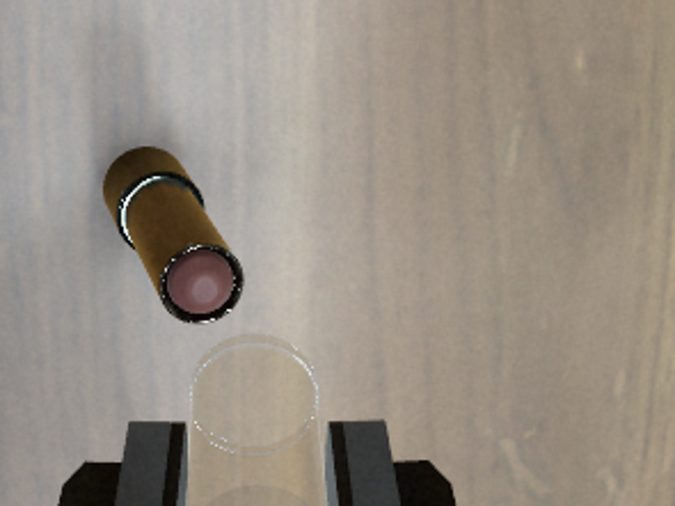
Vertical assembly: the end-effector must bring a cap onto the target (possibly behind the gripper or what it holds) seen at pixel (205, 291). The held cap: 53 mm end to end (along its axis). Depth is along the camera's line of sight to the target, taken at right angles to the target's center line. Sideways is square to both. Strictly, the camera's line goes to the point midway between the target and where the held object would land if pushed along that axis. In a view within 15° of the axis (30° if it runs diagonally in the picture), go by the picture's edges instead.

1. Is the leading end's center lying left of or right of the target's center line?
left
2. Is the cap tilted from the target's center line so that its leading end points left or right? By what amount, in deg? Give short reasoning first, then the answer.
Leading end at (253, 390)
30 mm back along its center line: (255, 500)
If it were straight, that would be at (312, 491)
The difference has a component of 53.1 px left
At about 8.28 px/mm, that's 53.1 / 8.28 = 6.4 mm
Its rear end leans asin(6.4 / 30) = 12° that way, so its leading end points right
=> 12 degrees right
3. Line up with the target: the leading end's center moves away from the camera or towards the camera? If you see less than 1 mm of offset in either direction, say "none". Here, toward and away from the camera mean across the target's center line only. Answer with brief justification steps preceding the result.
Leading end at (253, 390), target at (205, 291)
Gap along the axis ≈ 46.7 mm
Pushed straight on, it lands at (188, 276)
Its miss has a component of 21.2 px towards the camera
Scale that way ≈ 5.36 px/mm
Offset = 21.2 / 5.36 = 4.0 mm
=> away
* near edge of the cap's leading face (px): (224, 339)
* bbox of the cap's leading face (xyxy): [189, 333, 318, 446]
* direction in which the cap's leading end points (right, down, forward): [0.04, -0.14, 0.99]
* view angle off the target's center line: 24 degrees
